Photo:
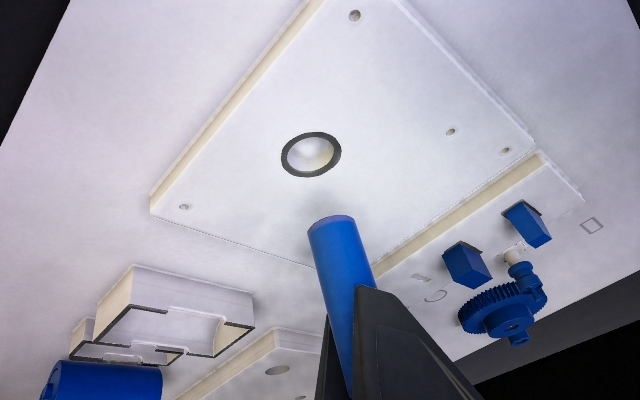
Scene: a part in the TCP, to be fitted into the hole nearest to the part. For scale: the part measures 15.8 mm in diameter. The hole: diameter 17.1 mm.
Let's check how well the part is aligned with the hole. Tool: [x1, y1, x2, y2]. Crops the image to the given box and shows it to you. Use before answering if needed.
[210, 90, 450, 330]
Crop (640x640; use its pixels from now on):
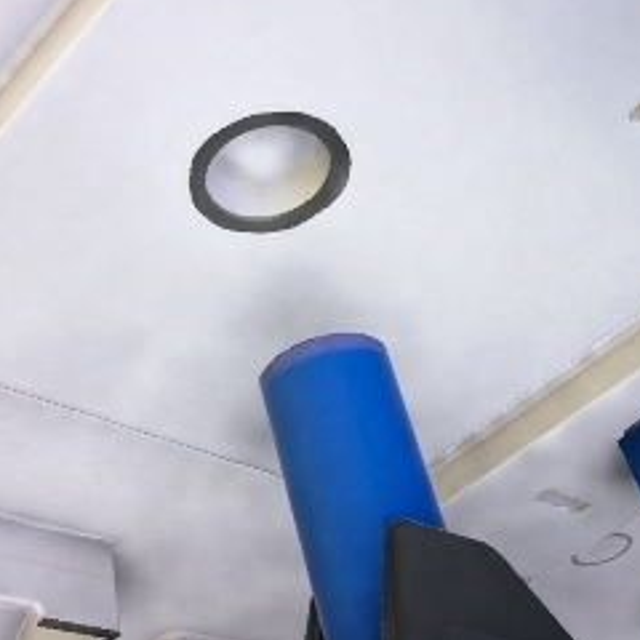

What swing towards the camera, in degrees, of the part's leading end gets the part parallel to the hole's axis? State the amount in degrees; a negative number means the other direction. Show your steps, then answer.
If it were straight, the part would be seen about 54° from end-on
It's seen about 63° from end-on
Its tail end leans 63 - 54 = 9° farther from the camera, so its leading end points closer to the camera
Final answer: -9

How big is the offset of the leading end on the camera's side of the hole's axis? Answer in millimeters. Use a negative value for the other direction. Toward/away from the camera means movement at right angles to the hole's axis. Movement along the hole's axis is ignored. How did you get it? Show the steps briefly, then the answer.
Leading end at (322, 365), hole at (269, 175)
Gap along the axis ≈ 29.7 mm
Pushed straight in, it lands at (276, 194)
Its miss has a component of 20.3 px farther from the camera
Scale that way ≈ 5.32 px/mm
Offset = 20.3 / 5.32 = 3.8 mm
Final answer: -3.8

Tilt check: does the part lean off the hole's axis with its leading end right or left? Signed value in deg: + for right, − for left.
-1
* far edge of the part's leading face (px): (329, 393)
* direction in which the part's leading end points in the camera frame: [-0.24, -0.83, 0.51]
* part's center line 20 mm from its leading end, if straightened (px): (362, 511)
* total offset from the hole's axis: 3.8 mm
